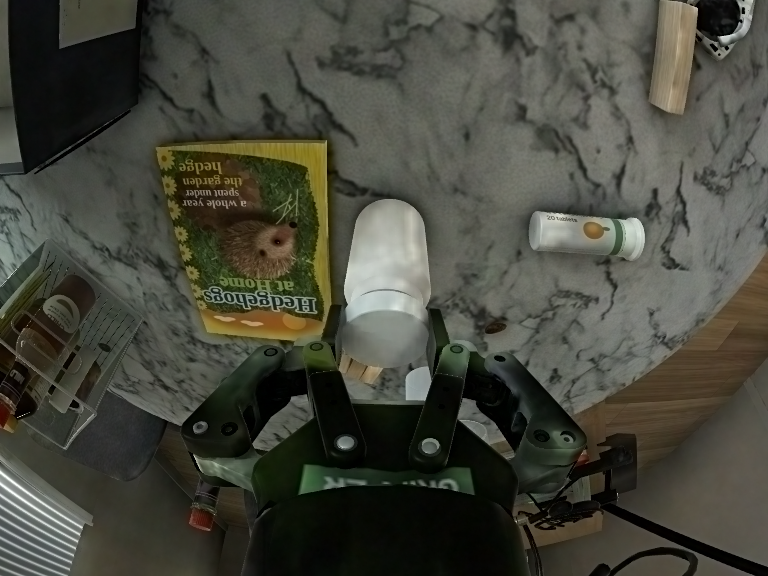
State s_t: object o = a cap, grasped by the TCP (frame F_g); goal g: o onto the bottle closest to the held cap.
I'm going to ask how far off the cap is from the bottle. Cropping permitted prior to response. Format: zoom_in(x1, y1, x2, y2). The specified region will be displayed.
zoom_in(300, 260, 450, 410)
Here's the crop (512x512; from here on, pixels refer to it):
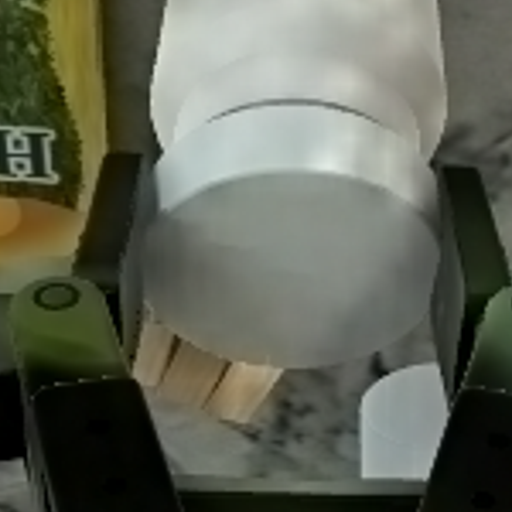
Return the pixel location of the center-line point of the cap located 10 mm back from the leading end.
[291, 263]
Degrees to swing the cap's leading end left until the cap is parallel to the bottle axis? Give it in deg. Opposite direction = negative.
-1
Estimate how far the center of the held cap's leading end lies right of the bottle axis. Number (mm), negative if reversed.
-0.3
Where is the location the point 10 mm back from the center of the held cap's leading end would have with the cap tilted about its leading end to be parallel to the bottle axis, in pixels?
[290, 262]
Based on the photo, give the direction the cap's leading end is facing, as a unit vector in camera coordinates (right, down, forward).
[0.01, -0.67, 0.74]
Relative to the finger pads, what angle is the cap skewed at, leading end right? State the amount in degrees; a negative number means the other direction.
0
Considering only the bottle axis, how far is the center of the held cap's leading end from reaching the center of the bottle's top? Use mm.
7.0 mm
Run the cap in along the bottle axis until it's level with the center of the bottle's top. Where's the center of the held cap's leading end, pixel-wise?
[293, 184]
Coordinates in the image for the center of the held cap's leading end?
[292, 215]
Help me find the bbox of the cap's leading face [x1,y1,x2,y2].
[142, 104, 442, 309]
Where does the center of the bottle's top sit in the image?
[294, 194]
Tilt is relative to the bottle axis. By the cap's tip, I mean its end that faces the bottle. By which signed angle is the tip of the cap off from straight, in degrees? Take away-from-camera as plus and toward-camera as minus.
-2°
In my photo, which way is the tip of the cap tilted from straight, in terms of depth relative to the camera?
Toward the camera
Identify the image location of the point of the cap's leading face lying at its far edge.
[288, 309]
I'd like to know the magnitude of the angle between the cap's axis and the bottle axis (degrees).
2°
